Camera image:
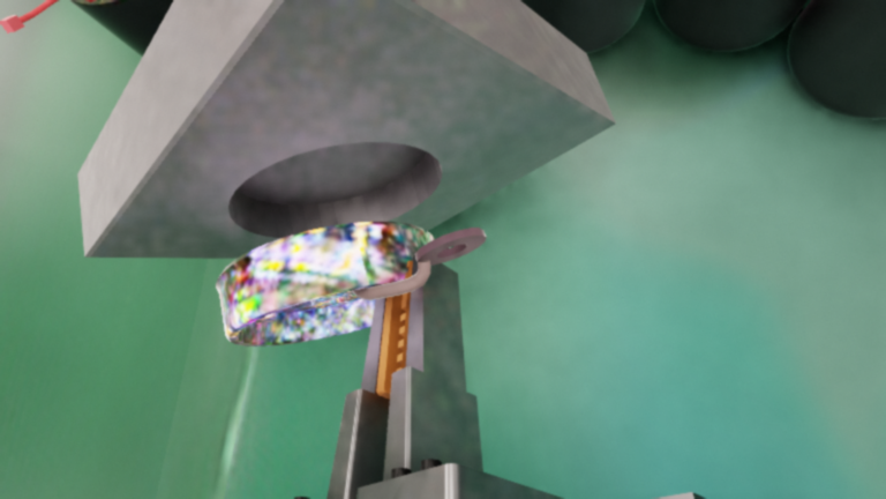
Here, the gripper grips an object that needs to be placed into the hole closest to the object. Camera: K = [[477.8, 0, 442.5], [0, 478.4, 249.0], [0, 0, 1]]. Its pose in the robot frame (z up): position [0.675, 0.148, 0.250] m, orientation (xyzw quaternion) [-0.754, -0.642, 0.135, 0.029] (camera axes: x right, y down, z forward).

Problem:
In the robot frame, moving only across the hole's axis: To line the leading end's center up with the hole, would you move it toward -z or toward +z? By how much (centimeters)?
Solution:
0.2 cm -z

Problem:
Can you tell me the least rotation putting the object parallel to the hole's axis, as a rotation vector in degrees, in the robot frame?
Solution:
[0, 1, 0]

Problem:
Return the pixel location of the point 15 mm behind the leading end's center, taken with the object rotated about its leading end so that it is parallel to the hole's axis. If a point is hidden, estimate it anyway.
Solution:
[340, 302]

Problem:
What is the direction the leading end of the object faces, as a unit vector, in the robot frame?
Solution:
[-0.99, -0.13, -0.02]

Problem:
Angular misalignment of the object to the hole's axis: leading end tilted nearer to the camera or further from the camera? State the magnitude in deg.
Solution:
1° further

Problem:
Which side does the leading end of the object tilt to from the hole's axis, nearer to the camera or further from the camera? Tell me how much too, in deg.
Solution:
1° further

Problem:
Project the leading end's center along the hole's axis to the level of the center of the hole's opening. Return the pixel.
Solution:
[318, 204]

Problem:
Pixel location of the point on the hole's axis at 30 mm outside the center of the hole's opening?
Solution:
[360, 275]

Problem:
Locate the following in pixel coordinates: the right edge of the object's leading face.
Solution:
[430, 240]

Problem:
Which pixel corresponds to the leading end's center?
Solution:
[331, 261]

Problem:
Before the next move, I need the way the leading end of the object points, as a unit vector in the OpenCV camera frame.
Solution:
[-0.26, -0.92, 0.27]

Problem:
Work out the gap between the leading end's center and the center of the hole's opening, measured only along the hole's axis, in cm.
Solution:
2.2

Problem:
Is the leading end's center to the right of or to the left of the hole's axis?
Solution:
left

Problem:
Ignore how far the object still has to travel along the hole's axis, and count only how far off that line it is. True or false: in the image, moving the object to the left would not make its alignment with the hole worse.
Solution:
False

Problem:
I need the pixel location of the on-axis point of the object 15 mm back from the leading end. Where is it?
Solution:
[340, 302]

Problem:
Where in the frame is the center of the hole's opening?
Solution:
[341, 198]

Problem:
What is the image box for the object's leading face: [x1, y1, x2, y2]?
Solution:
[218, 217, 430, 295]

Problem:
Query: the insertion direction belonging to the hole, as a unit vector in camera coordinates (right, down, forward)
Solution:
[-0.27, -0.93, 0.26]

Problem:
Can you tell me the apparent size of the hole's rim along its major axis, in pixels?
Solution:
217

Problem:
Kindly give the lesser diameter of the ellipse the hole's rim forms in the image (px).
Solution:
88

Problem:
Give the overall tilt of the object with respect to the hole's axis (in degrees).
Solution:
1
